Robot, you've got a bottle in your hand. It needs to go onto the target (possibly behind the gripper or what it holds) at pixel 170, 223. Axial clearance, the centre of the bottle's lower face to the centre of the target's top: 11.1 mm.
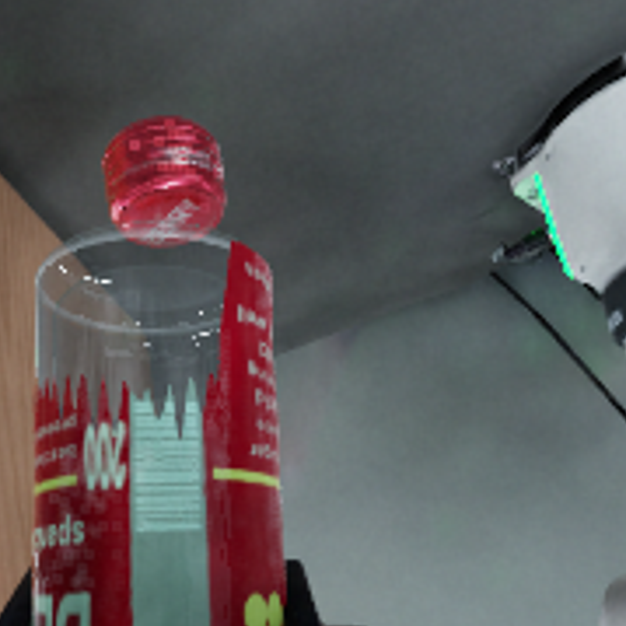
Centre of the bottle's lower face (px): [154, 272]
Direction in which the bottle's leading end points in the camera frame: [-0.03, -0.97, 0.23]
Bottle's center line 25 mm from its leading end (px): [155, 374]
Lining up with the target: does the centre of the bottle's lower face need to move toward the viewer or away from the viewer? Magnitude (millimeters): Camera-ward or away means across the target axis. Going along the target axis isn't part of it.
1.6 mm toward
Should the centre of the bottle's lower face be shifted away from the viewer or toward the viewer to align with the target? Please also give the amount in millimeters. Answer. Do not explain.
1.6 mm toward
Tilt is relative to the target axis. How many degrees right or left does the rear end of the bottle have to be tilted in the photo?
6° right.
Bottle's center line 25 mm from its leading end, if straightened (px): [168, 373]
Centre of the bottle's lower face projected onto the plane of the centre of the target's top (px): [148, 230]
